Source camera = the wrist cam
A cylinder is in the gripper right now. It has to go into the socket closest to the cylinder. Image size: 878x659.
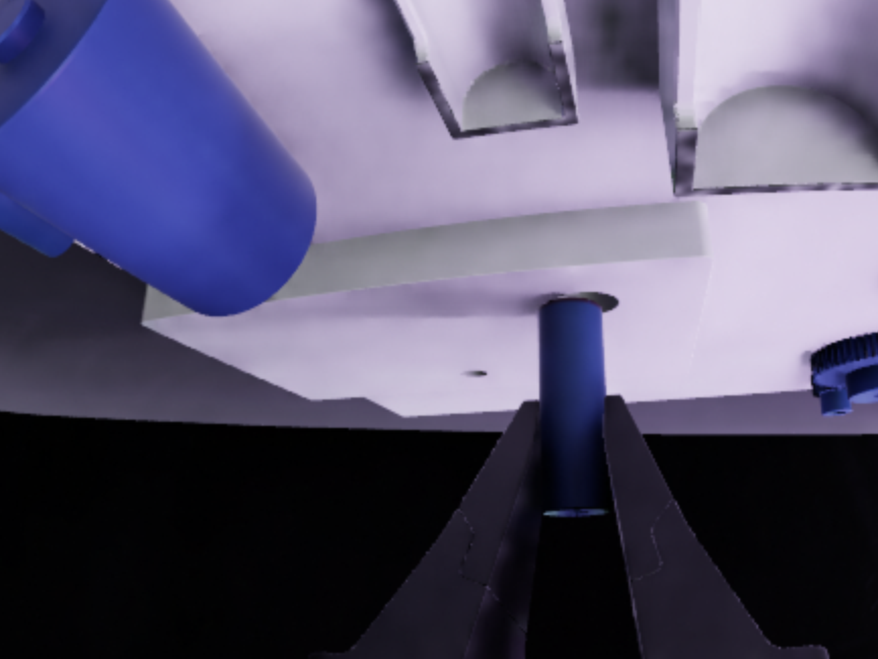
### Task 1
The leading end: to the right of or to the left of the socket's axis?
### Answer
left
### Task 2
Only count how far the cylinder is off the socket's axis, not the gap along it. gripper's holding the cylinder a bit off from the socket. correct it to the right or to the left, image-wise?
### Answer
to the right
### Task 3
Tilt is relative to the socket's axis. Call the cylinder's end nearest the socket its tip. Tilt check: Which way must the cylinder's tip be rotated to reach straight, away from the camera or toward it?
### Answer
The tip must be rotated 4° toward the camera.
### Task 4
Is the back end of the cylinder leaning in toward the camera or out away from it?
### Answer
toward
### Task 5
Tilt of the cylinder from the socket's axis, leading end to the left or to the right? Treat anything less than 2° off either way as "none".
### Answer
none
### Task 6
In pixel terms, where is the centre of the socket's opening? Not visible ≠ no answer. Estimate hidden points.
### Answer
(584,304)
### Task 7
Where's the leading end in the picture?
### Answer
(569,309)
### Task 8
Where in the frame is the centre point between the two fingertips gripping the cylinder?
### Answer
(578,403)
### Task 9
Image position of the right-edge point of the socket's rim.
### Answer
(618,303)
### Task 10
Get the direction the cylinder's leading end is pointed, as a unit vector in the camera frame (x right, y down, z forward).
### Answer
[-0.03, -0.96, 0.29]
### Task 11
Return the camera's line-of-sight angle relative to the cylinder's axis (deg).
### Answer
66°
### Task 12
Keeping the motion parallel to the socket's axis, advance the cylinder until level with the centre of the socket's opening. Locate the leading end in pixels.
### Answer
(569,301)
